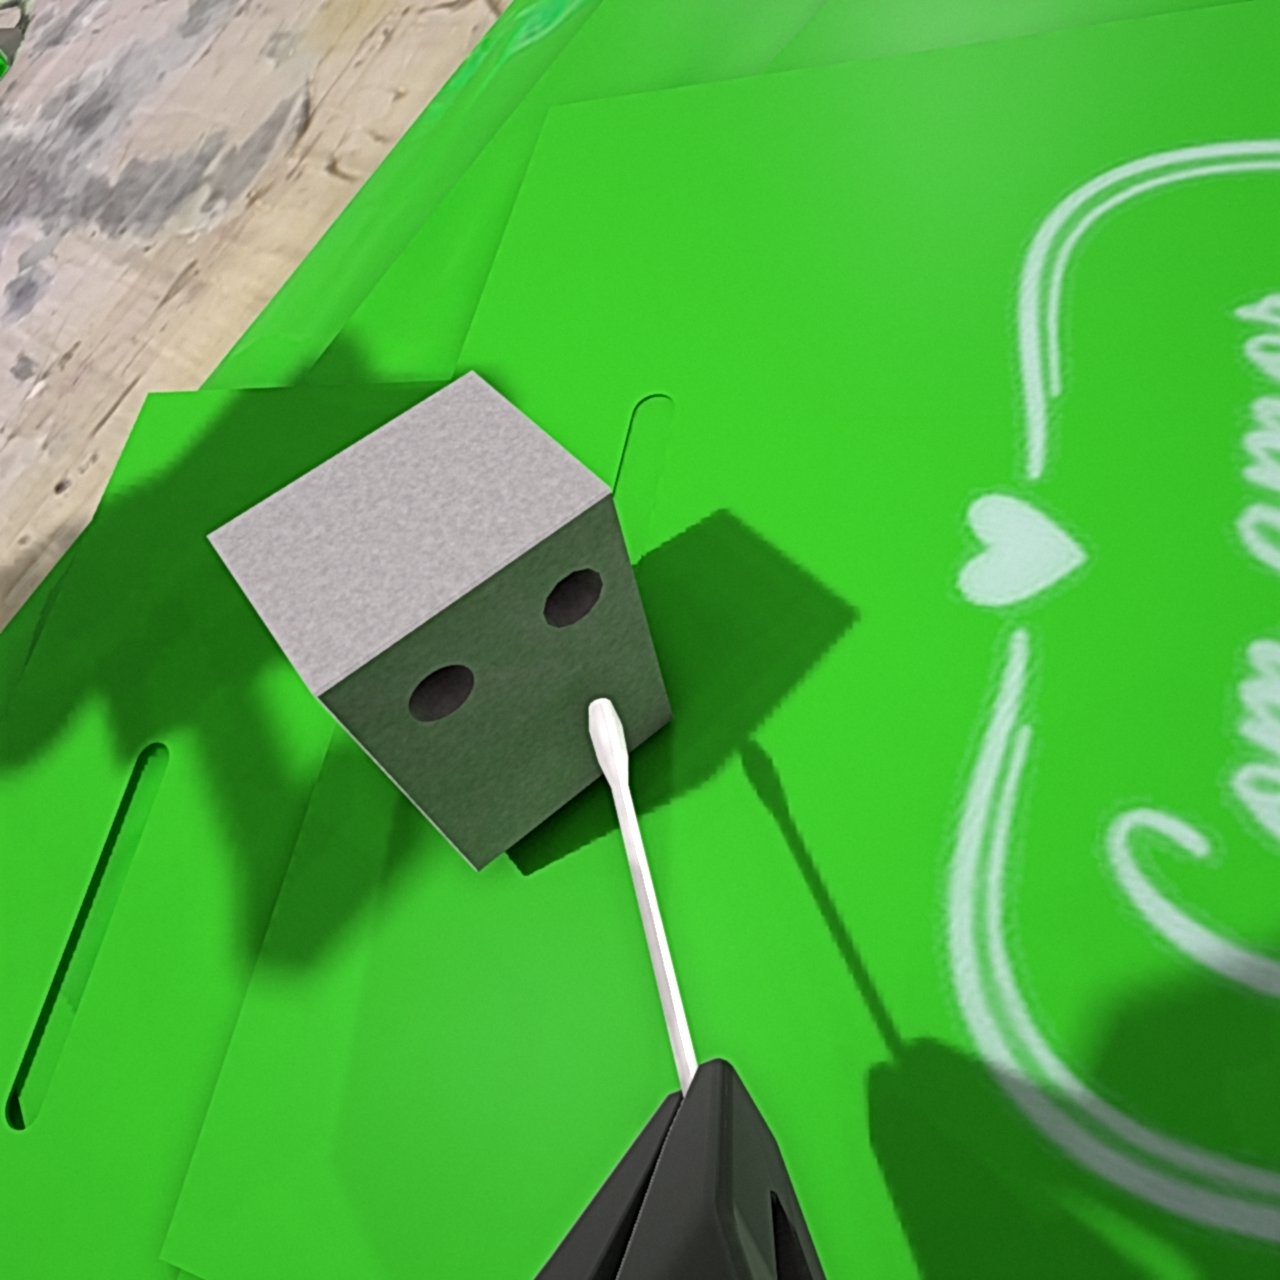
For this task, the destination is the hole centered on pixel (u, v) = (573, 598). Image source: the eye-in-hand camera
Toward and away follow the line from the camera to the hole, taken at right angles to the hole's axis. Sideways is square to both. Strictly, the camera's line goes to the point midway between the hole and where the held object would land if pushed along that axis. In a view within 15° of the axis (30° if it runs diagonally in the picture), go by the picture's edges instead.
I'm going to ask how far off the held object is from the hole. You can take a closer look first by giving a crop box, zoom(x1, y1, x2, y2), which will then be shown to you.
zoom(390, 440, 840, 890)
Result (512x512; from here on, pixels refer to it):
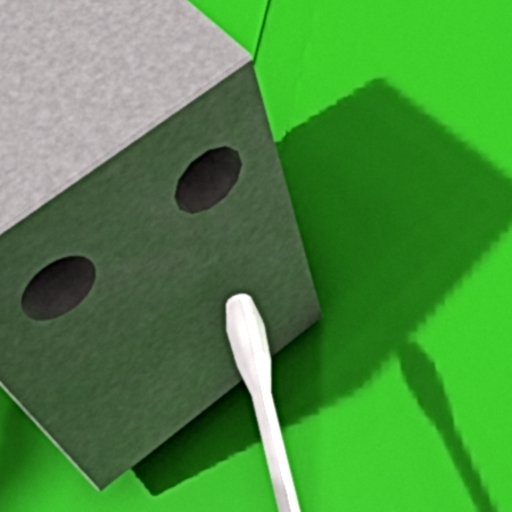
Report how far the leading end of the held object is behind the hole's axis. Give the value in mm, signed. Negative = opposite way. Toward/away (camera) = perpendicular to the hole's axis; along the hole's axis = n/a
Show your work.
Leading end at (237, 294), hole at (208, 180)
Gap along the axis ≈ 6.2 mm
Pushed straight in, it lands at (211, 266)
Its miss has a component of 63.9 px away from the viewer
Scale that way ≈ 4.28 px/mm
Offset = 63.9 / 4.28 = 14.9 mm
Answer: 14.9
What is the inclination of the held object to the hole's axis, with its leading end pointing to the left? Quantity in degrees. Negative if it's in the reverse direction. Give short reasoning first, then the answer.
Leading end at (237, 294)
20 mm back along its center line: (268, 424)
If it were straight, that would be at (331, 395)
The difference has a component of 64.2 px to the left
At about 8.12 px/mm, that's 64.2 / 8.12 = 7.9 mm
Its back end leans asin(7.9 / 20) = 23° that way, so its leading end points to the right
Answer: -23
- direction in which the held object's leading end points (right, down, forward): [-0.22, -0.75, 0.62]
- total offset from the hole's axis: 16.8 mm
